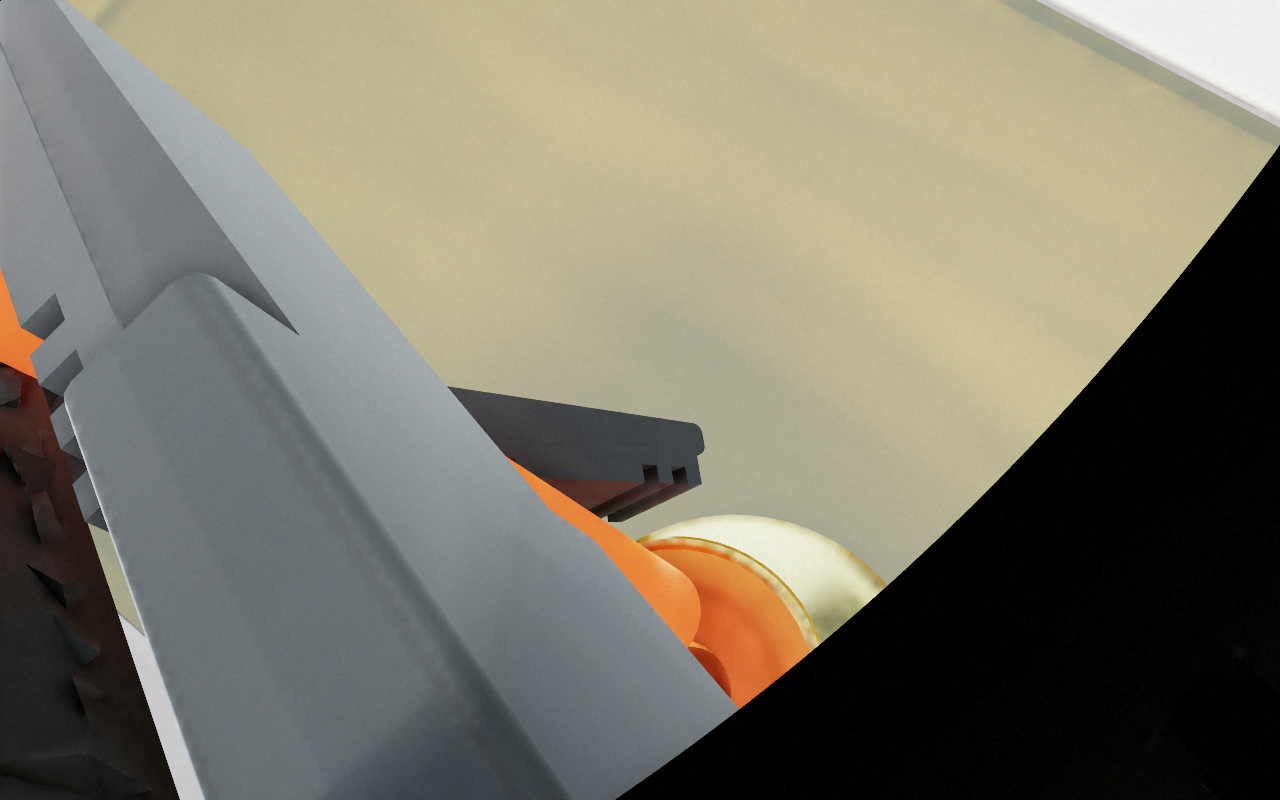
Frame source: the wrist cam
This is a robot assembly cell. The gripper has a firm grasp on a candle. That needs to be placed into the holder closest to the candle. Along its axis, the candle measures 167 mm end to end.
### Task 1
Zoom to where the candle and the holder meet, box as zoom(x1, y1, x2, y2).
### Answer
zoom(320, 130, 990, 800)
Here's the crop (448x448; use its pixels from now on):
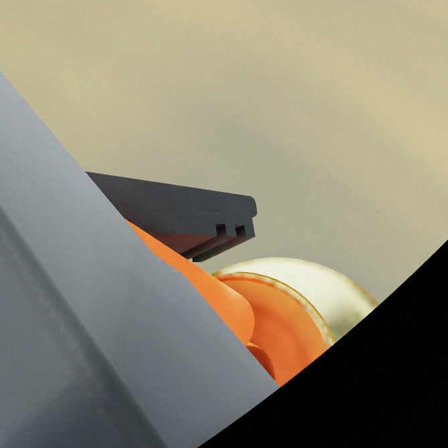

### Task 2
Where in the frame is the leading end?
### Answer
[225, 326]

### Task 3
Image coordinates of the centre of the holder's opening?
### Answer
[234, 375]

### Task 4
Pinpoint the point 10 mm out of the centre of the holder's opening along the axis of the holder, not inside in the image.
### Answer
[225, 371]

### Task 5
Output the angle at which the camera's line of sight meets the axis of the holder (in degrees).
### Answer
9

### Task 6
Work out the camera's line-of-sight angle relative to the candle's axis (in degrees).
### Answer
28

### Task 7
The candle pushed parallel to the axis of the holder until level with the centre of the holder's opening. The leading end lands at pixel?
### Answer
[226, 327]

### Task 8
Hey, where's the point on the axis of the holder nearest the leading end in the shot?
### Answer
[233, 374]

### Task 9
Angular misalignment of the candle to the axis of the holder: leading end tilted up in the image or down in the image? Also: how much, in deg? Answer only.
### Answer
7 deg down

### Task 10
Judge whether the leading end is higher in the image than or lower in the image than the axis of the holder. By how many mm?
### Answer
8 mm higher

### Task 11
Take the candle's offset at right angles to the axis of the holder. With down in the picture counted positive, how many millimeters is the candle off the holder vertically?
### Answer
-8 mm

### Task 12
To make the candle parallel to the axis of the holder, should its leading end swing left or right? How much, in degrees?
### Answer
16 deg left

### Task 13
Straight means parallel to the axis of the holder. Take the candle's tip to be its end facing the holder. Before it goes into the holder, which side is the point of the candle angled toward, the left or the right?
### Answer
It's angled toward the right.

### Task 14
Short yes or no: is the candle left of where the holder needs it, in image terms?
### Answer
Yes

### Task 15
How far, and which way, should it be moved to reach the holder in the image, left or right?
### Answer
1 mm right
